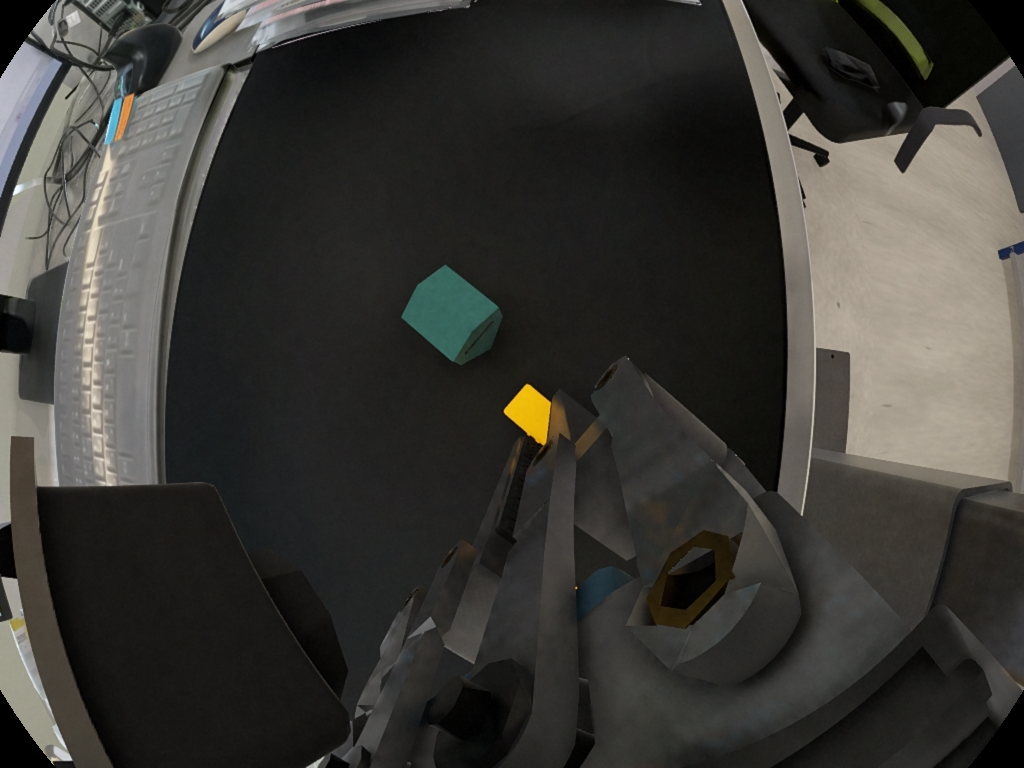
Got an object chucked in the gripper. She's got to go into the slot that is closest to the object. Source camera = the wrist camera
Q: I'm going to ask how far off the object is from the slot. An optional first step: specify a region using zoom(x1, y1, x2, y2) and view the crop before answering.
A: zoom(420, 270, 600, 450)
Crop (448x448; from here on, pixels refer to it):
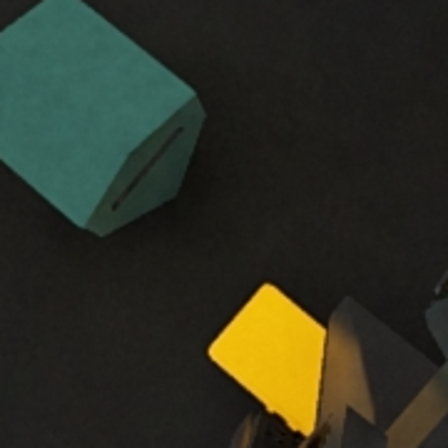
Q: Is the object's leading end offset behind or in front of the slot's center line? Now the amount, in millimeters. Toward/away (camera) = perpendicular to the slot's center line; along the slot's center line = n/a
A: 3.0 mm behind
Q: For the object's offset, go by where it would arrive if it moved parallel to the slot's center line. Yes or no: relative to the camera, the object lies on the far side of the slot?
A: Yes
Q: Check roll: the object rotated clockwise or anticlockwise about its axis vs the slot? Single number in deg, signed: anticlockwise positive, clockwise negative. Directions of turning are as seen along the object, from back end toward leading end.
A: -8
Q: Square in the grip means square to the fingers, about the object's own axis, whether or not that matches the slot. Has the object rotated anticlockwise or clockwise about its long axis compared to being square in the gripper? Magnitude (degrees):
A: 20° clockwise
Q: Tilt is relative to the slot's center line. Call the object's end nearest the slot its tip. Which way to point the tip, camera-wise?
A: Toward the camera.
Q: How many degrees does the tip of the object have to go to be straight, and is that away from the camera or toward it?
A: 3°, toward the camera
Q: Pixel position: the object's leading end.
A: (236, 317)
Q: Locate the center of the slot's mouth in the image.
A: (147, 168)
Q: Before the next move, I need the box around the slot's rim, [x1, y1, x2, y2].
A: [115, 130, 180, 207]
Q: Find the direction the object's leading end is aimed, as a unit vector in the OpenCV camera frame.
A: [-0.76, -0.64, 0.14]
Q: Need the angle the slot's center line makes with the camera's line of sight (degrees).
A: 77
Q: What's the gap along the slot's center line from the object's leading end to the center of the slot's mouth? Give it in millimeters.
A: 26.3 mm
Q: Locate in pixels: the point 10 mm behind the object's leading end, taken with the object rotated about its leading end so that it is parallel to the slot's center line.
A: (284, 357)
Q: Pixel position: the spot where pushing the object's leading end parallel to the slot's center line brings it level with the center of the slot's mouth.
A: (114, 213)
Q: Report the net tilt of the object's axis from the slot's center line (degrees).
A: 3
